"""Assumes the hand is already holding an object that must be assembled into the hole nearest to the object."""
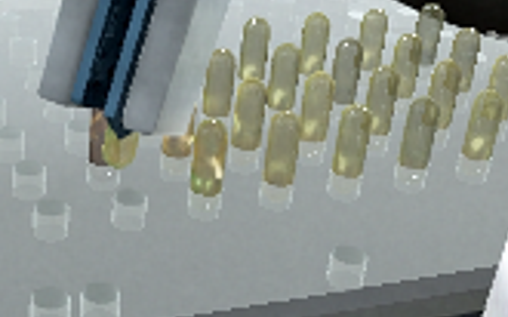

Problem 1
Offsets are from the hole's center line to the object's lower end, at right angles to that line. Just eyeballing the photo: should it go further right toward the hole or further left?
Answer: It should go further right.

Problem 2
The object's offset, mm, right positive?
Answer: -3.0 mm
